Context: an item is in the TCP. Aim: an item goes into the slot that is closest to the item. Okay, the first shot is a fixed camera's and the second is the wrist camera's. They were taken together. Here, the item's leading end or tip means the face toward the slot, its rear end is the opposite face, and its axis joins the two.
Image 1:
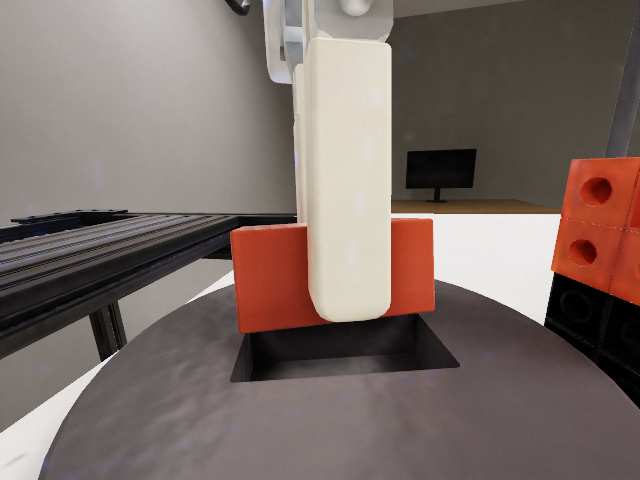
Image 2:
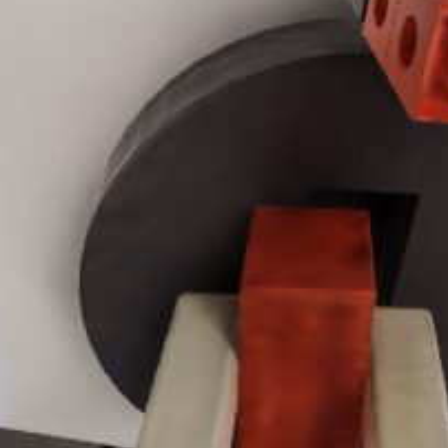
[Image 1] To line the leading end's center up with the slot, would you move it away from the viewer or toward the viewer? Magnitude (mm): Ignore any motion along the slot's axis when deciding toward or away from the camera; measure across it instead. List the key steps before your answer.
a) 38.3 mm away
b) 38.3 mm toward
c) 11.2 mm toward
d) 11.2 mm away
Image 1: leading end at (332, 307), slot at (340, 340)
Image 2: leading end at (305, 303), slot at (344, 286)
Let g be the gap along the axis, d the offset away from image 1's camera, and s the offset to the right in image 1
s ≈ -2.3 mm
In image 1 it looks 11.0 mm out along the axis: 0.82 g + 0.57 d + 0.01 s = 11.0
In image 2 it looks -10.9 mm across the axis (right is positive): -0.88 d + 0.47 s = -10.9
Solving: g = 5.7 mm, d = 11.2 mm
Answer: c

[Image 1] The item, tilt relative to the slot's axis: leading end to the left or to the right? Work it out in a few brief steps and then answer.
Leading end at (332, 307)
10 mm back along its center line: (331, 278)
If it were straight, that would be at (332, 280)
The difference has a component of 1.0 px to the left
At about 2.95 px/mm, that's 1.0 / 2.95 = 0.3 mm
Its rear end leans asin(0.3 / 10) = 2° that way, so its leading end points to the right
Answer: Right

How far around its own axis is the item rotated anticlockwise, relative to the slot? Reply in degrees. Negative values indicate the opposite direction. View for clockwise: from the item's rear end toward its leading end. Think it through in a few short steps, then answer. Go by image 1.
Across its leading end, its midline runs from (243, 316) to (413, 298)
Matched to the slot, that would run from (244, 313) to (417, 301)
So it's rolled about 6° anticlockwise
Answer: 6

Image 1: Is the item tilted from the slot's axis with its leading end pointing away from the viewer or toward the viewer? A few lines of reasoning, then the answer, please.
If it were straight, the item would be seen about 62° from end-on
It's seen about 70° from end-on
Its rear end leans 70 - 62 = 8° away from the viewer, so its leading end points toward the viewer
Answer: Toward

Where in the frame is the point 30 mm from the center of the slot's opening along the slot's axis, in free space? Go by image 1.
(339, 248)

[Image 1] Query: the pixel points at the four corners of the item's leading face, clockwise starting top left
(247, 303), (396, 288), (436, 311), (237, 335)

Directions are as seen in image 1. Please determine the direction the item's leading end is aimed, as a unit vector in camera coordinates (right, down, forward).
[0.05, 0.99, 0.10]

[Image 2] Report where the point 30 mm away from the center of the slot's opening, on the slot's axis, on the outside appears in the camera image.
(367, 375)

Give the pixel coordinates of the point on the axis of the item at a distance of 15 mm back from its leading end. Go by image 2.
(303, 347)

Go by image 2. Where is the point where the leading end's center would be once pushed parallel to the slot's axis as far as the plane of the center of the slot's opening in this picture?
(302, 288)

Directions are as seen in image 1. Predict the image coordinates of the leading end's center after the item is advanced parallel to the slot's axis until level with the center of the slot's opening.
(332, 321)

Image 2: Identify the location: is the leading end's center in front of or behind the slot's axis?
In front

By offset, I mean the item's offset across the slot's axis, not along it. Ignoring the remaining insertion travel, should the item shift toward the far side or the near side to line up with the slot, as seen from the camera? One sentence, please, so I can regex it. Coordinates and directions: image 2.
It should shift toward the far side.

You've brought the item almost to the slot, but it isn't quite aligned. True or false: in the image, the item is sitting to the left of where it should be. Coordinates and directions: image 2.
True

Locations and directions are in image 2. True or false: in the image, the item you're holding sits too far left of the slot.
True
